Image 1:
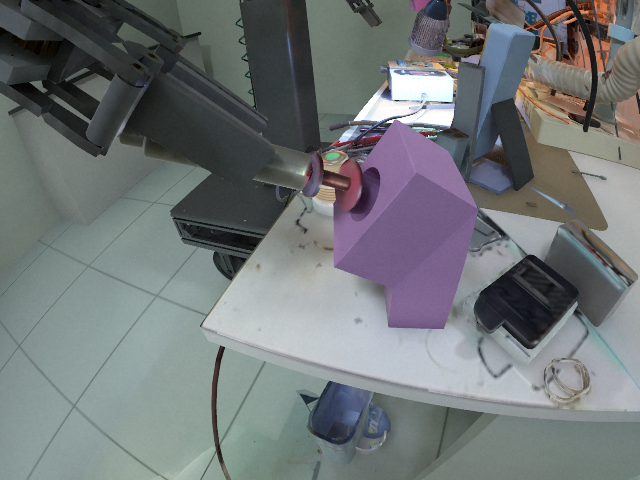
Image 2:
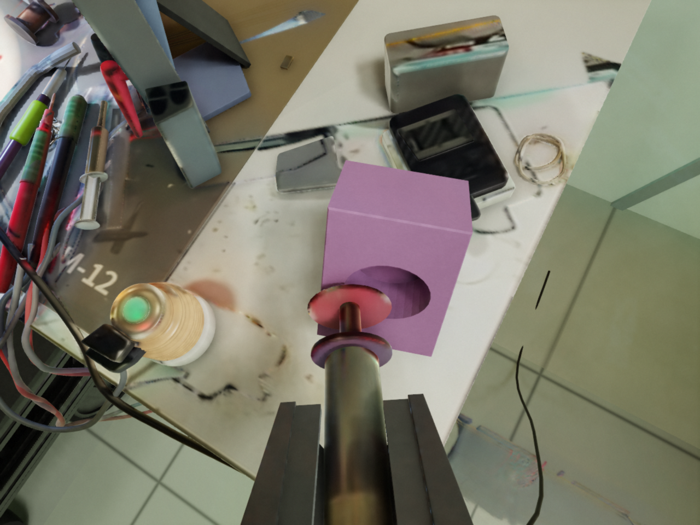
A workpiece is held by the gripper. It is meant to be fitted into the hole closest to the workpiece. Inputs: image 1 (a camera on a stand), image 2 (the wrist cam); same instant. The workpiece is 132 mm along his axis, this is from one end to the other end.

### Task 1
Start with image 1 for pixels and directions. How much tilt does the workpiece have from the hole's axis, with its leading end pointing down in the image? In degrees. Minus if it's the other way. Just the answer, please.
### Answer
-8
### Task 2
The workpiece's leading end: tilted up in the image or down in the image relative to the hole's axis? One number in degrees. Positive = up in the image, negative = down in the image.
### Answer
8
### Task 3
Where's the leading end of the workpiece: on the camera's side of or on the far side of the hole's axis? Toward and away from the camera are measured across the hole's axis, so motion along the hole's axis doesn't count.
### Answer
far side
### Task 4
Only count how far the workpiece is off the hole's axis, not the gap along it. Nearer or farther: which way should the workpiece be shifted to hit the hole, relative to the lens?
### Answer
Nearer
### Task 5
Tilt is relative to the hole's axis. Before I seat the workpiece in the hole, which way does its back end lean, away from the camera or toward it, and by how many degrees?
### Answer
Toward the camera, by 8 degrees.
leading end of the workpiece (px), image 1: (351, 184)
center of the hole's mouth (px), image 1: (364, 193)
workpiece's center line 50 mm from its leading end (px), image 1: (264, 162)
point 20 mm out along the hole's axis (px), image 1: (330, 177)
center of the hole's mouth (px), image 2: (386, 293)
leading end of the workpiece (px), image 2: (349, 304)
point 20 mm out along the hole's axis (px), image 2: (381, 329)
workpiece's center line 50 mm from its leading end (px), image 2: (354, 417)
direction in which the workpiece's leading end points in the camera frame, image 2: [-0.03, -0.67, 0.74]
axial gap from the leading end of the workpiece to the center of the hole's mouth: 2.9 mm
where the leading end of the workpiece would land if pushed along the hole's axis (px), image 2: (350, 299)
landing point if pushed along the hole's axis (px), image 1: (355, 186)
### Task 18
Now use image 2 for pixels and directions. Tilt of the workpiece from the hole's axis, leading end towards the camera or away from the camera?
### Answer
towards
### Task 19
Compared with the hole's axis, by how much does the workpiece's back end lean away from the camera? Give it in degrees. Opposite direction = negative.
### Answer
3
